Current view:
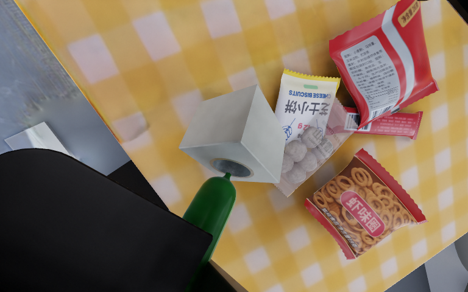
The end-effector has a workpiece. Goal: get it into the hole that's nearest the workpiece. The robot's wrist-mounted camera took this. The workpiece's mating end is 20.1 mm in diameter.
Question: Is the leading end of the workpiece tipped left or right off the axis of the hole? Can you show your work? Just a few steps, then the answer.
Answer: Leading end at (229, 172)
30 mm back along its center line: (203, 222)
If it were straight, that would be at (213, 227)
The difference has a component of 10.7 px left
At about 1.98 px/mm, that's 10.7 / 1.98 = 5.4 mm
Its rear end leans asin(5.4 / 30) = 10° that way, so its leading end points right
Final answer: right
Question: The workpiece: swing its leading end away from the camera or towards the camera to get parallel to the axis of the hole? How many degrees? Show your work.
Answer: If it were straight, the workpiece would be seen about 71° from end-on
It's seen about 71° from end-on
Its rear end leans 71 - 71 = 0°
Final answer: 0°
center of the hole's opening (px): (231, 168)
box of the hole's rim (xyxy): [212, 159, 250, 176]
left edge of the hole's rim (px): (212, 163)
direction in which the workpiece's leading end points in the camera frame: [0.42, -0.78, 0.47]
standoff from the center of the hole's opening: 1.2 mm
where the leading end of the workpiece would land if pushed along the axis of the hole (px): (230, 170)
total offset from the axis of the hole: 3.8 mm
